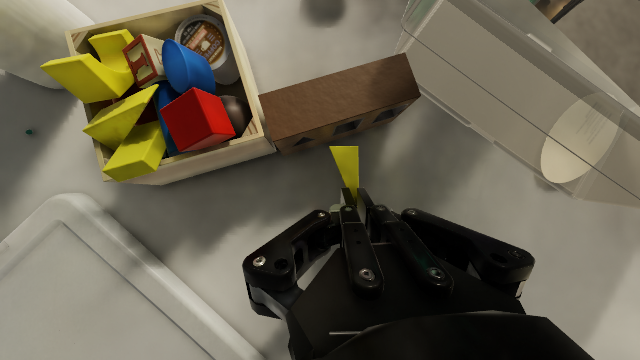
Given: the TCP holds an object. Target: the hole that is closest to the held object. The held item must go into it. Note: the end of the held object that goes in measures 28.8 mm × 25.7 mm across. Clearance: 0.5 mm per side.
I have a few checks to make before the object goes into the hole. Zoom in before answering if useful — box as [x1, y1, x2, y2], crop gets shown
[290, 90, 400, 200]
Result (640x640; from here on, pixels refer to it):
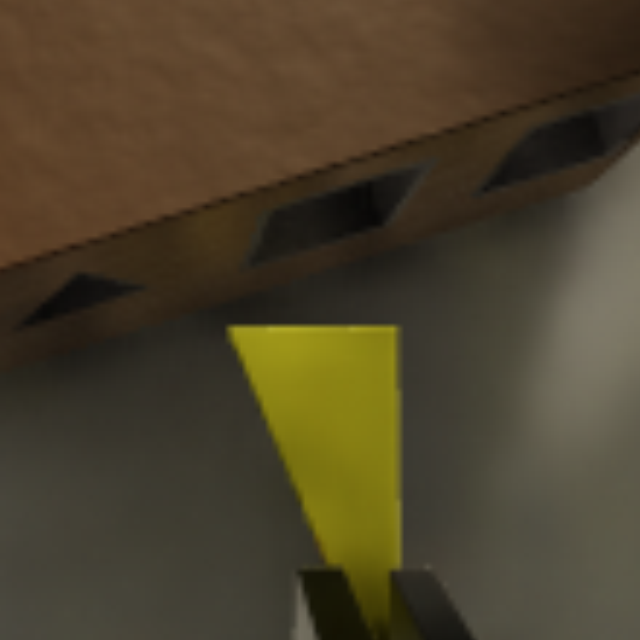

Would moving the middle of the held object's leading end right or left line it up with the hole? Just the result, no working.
right

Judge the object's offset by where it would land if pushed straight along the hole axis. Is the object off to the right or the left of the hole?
It's off to the left.

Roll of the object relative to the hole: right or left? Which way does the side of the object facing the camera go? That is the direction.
left

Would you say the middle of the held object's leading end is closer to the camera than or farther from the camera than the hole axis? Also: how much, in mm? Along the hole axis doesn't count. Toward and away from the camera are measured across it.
Hard to tell from this view: somewhere between 17 mm closer and 1 mm closer. A closer look or another angle would help.

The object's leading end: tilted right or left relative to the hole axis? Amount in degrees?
right, 19°

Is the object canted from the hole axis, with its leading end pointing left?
no

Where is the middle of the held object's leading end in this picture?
(314,341)

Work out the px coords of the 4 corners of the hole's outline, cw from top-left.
(271,211), (428,162), (384,224), (248,267)

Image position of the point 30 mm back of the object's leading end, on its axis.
(313,526)

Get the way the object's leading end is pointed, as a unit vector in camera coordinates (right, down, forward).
[0.00, -1.00, 0.00]

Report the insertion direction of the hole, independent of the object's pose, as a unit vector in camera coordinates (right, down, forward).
[-0.32, -0.95, 0.05]

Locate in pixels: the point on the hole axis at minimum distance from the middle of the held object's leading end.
(371,331)

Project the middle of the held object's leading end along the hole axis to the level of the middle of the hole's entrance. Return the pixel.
(273,222)
